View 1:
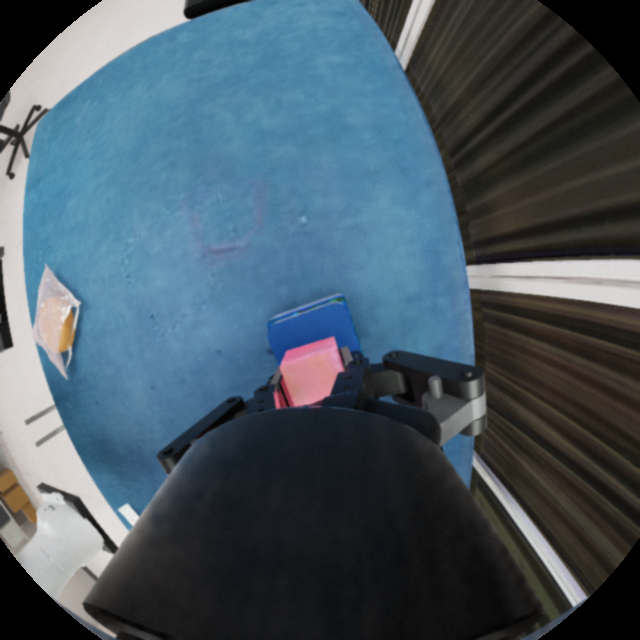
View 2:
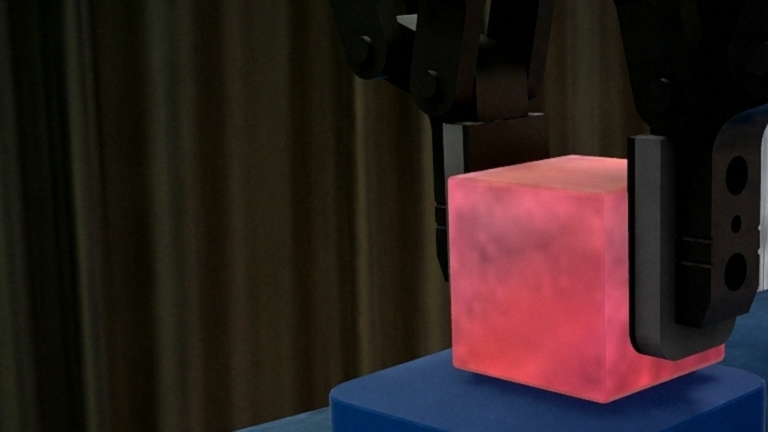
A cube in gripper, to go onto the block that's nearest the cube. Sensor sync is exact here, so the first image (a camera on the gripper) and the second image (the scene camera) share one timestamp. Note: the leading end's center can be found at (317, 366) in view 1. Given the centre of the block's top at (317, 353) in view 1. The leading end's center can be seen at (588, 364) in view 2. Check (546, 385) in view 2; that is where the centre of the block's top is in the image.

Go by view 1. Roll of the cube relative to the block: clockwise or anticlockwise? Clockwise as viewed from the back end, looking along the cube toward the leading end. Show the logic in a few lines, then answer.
Across its leading end, its midline runs from (294, 373) to (341, 359)
Matched to the block, that would run from (294, 373) to (340, 358)
So it's rolled about 2° clockwise
Final answer: clockwise

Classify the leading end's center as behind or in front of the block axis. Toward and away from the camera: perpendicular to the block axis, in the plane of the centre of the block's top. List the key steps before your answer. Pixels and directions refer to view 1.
View 1: leading end at (317, 366), block at (317, 353)
View 2: leading end at (588, 364), block at (546, 385)
Let g be the gap along the axis, d the offset away from view 1's camera, and s the offset to the right in view 1
s ≈ 0.4 mm
In view 1 it looks 9.1 mm out along the axis: 0.27 g + 0.96 d = 9.1
In view 2 it looks 3.7 mm out along the axis: 0.96 g + 0.14 d + 0.26 s = 3.7
Solving: g = 2.5 mm, d = 8.8 mm
Final answer: behind

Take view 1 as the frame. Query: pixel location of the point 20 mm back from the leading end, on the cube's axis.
(317, 376)

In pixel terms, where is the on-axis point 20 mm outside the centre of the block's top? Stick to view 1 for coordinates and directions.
(317, 361)

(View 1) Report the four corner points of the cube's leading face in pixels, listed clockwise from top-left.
(286, 350), (333, 335), (347, 380), (301, 394)

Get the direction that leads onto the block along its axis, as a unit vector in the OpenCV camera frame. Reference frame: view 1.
[0.01, -0.15, 0.99]

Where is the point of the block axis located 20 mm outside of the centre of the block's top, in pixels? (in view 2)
(545, 276)

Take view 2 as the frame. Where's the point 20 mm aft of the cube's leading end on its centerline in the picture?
(586, 256)

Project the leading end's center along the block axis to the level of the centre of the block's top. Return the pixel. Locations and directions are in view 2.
(588, 377)

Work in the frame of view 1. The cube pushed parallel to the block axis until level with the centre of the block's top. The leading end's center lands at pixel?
(317, 365)
